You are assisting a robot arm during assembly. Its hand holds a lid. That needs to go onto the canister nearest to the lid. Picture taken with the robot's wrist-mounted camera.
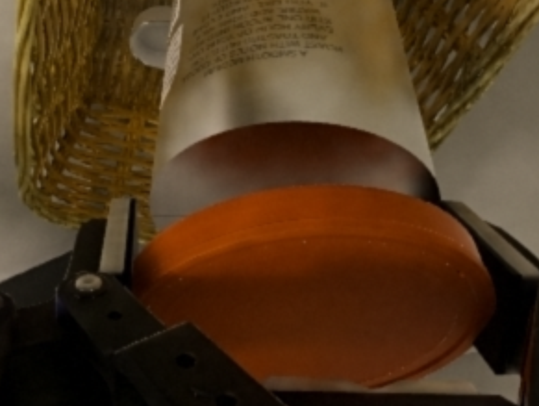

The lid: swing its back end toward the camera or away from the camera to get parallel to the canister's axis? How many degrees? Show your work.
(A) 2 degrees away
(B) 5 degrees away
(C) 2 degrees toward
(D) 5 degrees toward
If it were straight, the lid would be seen about 63° from end-on
It's seen about 61° from end-on
Its back end leans 63 - 61 = 2° toward the camera, so its leading end points away from the camera
Final answer: A
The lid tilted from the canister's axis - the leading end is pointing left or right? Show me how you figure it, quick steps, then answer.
Leading end at (295, 293)
10 mm back along its center line: (303, 336)
If it were straight, that would be at (297, 337)
The difference has a component of 5.8 px right
At about 4.89 px/mm, that's 5.8 / 4.89 = 1.2 mm
Its back end leans asin(1.2 / 10) = 7° that way, so its leading end points left
Final answer: left
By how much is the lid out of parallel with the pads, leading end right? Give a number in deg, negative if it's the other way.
-1
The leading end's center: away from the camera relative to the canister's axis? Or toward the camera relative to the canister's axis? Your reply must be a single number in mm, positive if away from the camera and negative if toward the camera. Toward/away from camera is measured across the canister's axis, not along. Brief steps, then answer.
Leading end at (295, 293), canister at (288, 214)
Gap along the axis ≈ 25.6 mm
Pushed straight on, it lands at (289, 197)
Its miss has a component of 16.8 px toward the camera
Scale that way ≈ 2.25 px/mm
Offset = 16.8 / 2.25 = 7.5 mm
Final answer: -7.5
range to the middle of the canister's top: 16.9 cm
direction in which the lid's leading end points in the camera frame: [0.00, -0.69, 0.72]
